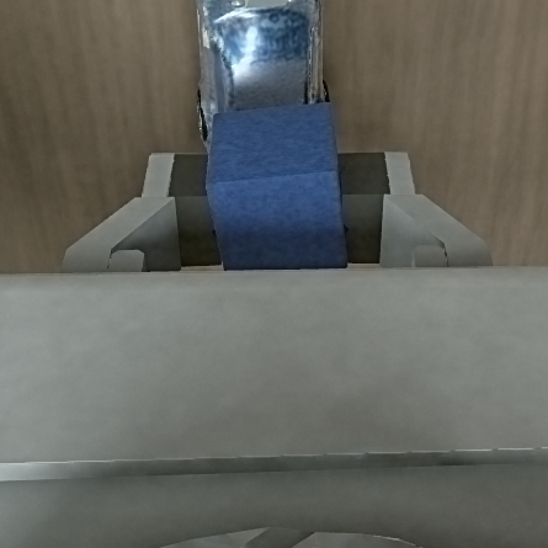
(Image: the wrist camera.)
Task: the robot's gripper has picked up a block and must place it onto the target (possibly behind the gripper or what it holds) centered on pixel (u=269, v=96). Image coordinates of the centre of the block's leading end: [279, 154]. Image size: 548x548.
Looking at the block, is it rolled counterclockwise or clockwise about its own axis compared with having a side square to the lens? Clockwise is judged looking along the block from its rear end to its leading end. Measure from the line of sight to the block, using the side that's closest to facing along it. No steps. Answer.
Counterclockwise
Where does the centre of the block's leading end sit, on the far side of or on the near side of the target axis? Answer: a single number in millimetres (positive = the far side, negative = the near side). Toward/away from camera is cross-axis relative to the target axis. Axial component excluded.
-2.4
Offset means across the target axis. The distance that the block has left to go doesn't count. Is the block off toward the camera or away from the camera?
toward the camera
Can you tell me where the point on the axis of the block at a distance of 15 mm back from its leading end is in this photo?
[279, 197]
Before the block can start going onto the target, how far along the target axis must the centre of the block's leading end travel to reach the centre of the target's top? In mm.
25.9 mm
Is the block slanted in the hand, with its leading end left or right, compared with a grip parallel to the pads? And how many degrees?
0°
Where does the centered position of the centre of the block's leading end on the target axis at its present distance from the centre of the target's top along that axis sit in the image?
[288, 161]
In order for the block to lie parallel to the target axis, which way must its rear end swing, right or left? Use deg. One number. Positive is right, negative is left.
9
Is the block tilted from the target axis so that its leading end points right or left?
Right
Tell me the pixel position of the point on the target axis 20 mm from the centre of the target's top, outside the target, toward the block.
[283, 145]
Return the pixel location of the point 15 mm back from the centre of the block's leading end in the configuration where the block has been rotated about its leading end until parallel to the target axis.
[291, 198]
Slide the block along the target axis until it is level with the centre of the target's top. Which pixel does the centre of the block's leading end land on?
[261, 89]
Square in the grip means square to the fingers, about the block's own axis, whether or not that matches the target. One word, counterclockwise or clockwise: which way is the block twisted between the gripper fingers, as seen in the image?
counterclockwise
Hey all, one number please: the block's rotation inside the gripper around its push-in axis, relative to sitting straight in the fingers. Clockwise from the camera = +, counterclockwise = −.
-7°
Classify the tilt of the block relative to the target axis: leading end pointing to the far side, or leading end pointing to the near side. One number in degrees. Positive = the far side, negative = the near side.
3
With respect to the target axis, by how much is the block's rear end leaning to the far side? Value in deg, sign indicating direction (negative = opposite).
-3
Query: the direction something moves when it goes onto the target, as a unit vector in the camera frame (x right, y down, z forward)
[-0.22, -0.59, 0.78]
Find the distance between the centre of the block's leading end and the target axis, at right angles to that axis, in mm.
2.8
